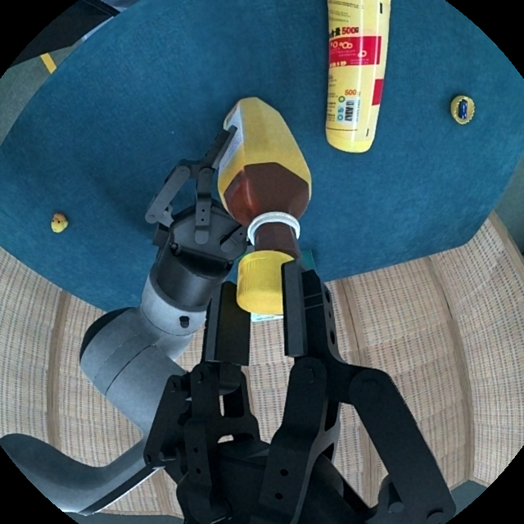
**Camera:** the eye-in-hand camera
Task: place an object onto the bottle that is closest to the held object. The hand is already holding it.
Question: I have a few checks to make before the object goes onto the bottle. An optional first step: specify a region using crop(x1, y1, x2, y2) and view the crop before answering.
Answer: crop(190, 220, 330, 360)
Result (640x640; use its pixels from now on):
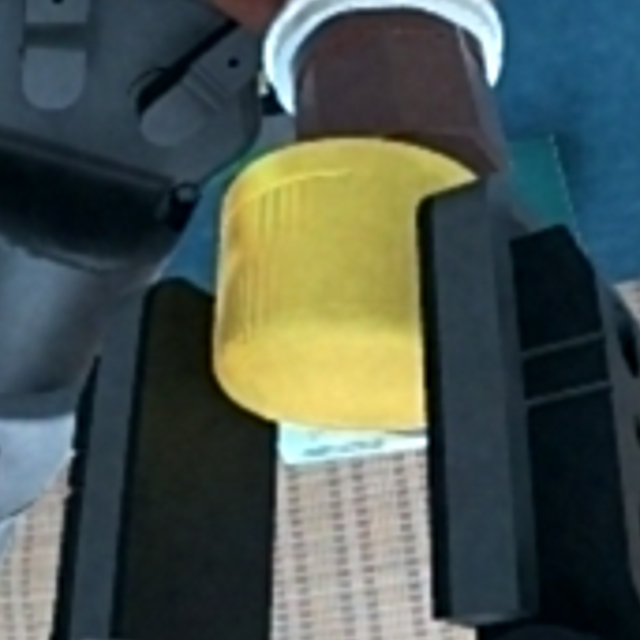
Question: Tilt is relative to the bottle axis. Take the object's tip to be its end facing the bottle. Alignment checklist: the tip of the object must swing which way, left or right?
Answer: left
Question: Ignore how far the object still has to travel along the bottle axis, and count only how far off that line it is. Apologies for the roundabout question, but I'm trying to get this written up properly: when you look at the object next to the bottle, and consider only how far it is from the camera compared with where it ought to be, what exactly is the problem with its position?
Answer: It's too close to the camera
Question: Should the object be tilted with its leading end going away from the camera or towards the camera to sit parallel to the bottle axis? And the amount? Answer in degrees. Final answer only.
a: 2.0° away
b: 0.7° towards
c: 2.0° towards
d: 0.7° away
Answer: c
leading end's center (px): (361, 216)
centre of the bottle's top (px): (407, 185)
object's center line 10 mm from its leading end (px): (362, 299)
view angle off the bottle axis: 57.9°
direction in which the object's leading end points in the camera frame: [0.01, -0.83, 0.56]
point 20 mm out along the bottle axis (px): (432, 343)
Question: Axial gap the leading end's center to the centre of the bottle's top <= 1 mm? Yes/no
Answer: no
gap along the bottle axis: 7 mm
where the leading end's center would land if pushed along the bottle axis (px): (354, 163)
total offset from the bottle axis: 8 mm
